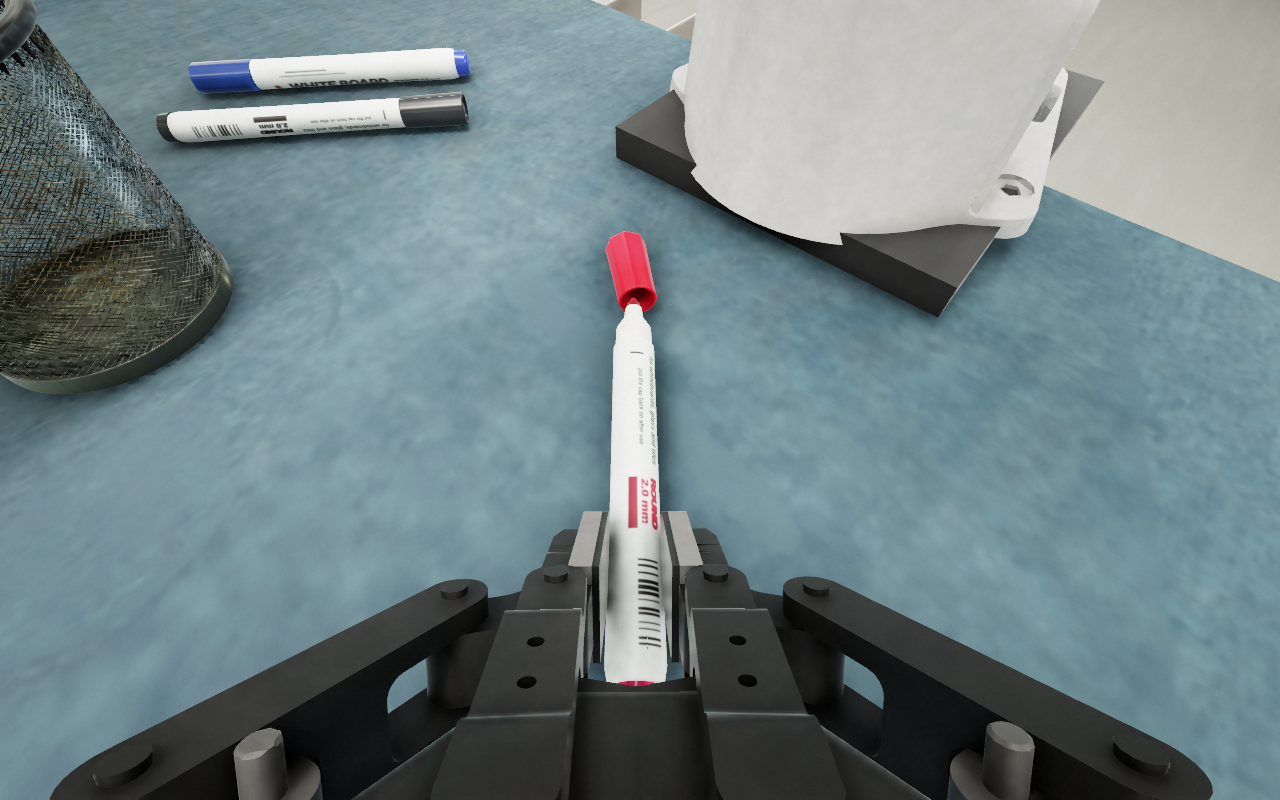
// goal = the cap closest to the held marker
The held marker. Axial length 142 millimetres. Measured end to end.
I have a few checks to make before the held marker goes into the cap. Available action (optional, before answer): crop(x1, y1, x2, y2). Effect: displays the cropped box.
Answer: crop(580, 270, 690, 380)
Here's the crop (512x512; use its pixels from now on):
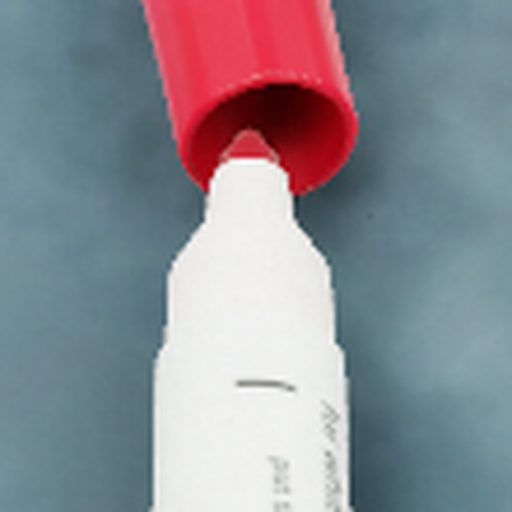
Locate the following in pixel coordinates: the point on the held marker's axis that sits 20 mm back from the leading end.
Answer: (250, 311)
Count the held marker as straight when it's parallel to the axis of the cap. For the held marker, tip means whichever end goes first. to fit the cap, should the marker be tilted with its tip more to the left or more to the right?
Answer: left
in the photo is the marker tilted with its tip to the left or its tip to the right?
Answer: right
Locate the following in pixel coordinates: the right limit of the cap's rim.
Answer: (346, 124)
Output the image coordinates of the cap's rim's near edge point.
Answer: (256, 86)
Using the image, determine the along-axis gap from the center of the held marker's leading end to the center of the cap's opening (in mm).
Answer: 1.4
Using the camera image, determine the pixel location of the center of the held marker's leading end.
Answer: (249, 136)
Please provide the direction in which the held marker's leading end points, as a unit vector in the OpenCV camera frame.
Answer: [-0.01, -0.80, 0.61]
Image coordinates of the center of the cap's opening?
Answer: (269, 142)
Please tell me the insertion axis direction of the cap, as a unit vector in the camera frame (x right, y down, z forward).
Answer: [-0.17, -0.81, 0.56]
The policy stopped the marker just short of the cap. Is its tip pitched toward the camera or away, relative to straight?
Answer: Its tip is pitched away from the camera.
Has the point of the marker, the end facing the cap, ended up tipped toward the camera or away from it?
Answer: Away from it
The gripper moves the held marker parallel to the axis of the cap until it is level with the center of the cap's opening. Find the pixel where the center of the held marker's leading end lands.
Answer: (246, 124)
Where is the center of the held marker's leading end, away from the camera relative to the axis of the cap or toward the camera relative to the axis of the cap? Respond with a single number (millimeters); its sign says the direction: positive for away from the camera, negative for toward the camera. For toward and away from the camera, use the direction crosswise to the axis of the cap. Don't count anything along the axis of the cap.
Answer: -2.7
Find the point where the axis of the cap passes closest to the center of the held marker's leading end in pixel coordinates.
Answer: (271, 154)
